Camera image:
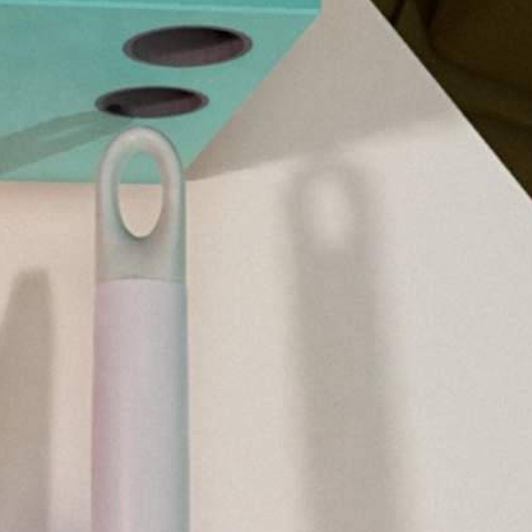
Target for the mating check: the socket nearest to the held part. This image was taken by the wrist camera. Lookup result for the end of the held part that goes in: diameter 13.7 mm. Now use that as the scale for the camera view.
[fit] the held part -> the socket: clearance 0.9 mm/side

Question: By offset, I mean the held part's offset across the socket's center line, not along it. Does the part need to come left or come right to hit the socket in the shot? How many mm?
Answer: Right, 1.8 mm
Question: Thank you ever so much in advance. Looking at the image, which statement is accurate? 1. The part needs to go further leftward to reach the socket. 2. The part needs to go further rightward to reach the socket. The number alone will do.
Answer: 2
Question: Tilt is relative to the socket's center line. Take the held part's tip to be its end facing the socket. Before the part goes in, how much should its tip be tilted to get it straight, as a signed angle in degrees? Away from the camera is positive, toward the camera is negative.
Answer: -4°
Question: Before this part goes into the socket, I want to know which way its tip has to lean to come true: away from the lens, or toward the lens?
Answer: Toward the lens
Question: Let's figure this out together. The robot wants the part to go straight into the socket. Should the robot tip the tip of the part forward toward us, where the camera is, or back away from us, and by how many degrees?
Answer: Forward toward us, 4 degrees.
